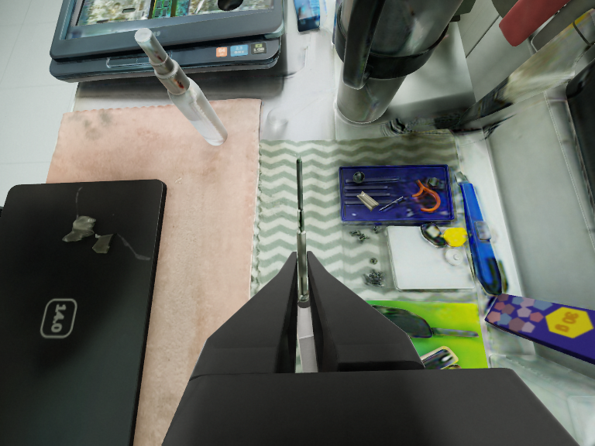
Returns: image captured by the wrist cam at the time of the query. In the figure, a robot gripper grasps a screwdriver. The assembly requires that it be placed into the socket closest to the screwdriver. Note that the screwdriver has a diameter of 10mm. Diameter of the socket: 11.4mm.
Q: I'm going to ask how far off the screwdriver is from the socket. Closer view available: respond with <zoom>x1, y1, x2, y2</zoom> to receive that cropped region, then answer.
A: <zoom>270, 240, 370, 340</zoom>
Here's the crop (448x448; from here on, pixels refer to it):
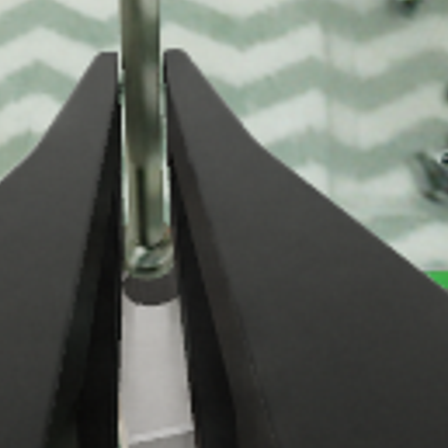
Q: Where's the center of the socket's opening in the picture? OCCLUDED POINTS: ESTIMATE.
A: (154, 284)
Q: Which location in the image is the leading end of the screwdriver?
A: (147, 256)
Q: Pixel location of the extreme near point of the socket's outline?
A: (157, 305)
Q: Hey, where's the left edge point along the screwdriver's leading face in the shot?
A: (117, 259)
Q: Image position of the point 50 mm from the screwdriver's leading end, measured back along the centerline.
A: (140, 19)
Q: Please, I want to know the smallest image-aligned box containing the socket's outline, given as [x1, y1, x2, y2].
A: [122, 264, 186, 306]
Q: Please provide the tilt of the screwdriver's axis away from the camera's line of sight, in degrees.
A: 38°
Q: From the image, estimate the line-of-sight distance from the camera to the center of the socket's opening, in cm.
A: 15.5 cm
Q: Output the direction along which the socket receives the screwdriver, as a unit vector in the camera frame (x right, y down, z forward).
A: [0.12, 0.97, 0.19]
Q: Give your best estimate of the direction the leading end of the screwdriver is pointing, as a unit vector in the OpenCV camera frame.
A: [0.04, 0.87, 0.49]
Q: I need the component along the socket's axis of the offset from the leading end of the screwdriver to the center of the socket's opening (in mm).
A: 8 mm
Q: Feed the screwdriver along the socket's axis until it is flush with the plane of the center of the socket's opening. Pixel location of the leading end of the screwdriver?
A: (152, 300)
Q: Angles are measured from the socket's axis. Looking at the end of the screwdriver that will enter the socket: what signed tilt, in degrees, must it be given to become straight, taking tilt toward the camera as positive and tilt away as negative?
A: 18°
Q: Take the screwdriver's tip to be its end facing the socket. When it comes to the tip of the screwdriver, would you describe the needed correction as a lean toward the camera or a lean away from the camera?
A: Toward
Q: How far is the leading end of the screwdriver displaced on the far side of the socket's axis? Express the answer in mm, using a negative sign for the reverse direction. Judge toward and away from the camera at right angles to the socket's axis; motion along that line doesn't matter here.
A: -4
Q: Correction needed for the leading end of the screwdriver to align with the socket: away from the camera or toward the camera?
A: Away
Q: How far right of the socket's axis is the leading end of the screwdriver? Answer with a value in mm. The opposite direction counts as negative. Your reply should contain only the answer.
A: -1
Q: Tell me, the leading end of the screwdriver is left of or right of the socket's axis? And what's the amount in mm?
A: Left, 1 mm
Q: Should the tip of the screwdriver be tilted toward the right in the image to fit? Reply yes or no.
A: yes
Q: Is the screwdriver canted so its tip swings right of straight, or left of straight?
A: Left
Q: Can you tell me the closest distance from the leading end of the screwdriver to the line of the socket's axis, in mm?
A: 4 mm
